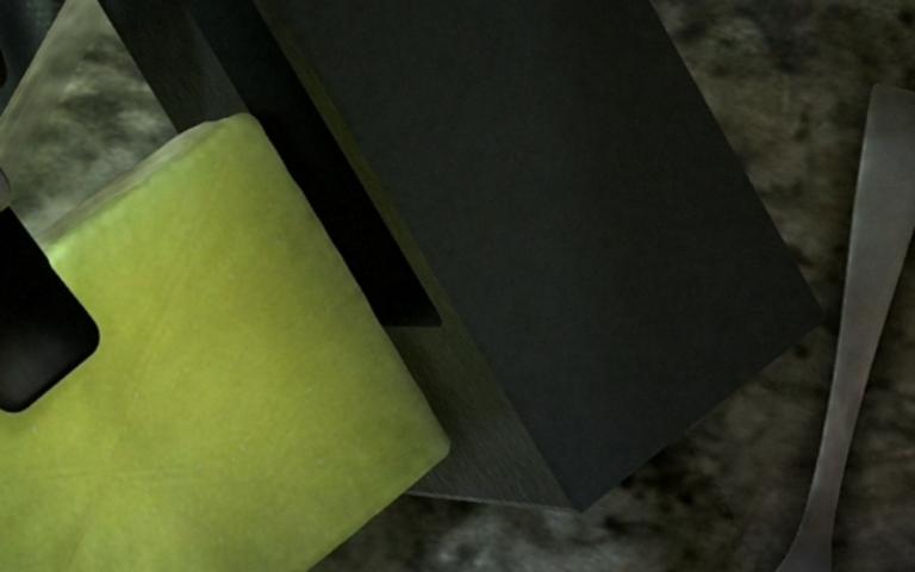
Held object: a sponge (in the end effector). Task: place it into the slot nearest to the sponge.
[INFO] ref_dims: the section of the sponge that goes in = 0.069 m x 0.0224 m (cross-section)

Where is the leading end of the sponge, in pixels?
(329, 282)

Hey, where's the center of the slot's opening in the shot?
(302, 143)

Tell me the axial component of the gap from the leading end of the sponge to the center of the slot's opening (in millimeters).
2.2

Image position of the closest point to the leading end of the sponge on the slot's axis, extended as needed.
(292, 150)

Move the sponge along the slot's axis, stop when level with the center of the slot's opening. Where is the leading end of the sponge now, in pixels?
(338, 275)

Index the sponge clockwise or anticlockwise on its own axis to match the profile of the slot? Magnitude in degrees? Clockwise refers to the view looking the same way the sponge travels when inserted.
1° clockwise

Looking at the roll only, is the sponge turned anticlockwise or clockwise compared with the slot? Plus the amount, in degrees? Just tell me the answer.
1° anticlockwise

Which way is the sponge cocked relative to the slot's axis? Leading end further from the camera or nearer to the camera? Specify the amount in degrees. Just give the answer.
6° further

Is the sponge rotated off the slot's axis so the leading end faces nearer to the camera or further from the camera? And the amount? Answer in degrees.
6° further

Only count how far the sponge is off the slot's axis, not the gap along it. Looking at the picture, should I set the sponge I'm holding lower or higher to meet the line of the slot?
higher

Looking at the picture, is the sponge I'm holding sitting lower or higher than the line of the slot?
lower

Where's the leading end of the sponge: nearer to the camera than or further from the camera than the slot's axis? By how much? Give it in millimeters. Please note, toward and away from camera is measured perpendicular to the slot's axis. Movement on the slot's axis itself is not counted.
21.7 mm further
